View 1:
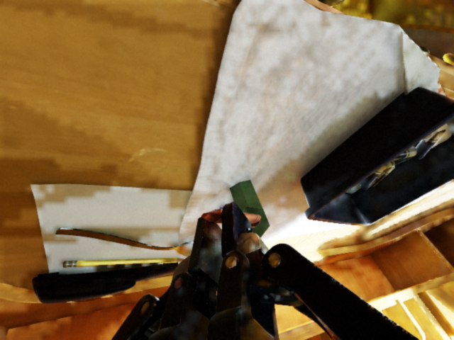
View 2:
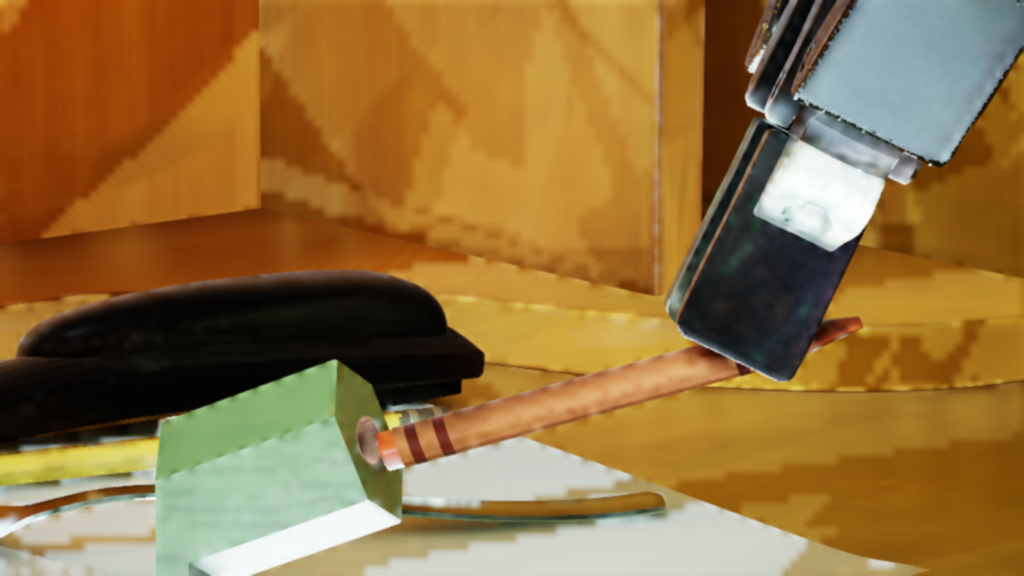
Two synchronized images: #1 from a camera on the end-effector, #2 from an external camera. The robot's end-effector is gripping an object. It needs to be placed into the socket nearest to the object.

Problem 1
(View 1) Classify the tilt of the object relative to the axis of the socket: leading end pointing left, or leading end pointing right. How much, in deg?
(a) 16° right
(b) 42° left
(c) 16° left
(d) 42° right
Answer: a
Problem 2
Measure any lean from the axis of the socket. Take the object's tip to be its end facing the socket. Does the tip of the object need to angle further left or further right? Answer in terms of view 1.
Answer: Further left
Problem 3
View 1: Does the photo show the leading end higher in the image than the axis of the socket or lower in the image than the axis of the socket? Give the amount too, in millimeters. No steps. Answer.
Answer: higher, 3 mm
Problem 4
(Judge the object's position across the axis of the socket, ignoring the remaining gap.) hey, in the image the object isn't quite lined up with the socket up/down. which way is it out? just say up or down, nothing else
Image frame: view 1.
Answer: up
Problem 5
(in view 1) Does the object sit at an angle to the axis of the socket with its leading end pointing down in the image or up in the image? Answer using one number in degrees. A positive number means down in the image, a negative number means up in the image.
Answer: +1
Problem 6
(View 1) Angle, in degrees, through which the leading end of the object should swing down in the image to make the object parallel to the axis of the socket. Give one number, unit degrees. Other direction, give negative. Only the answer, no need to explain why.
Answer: -1
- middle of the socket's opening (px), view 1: (252,222)
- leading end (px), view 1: (254,219)
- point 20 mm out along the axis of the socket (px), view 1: (251,222)
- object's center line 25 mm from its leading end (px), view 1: (244,218)
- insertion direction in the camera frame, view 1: [0.17, 0.22, 0.96]
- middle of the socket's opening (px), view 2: (369,440)
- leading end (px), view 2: (380,452)
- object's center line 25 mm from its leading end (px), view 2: (522,413)
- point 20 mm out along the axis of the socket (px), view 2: (476,402)
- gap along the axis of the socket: 2 mm
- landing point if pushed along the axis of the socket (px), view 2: (369,456)
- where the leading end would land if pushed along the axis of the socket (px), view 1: (255,219)
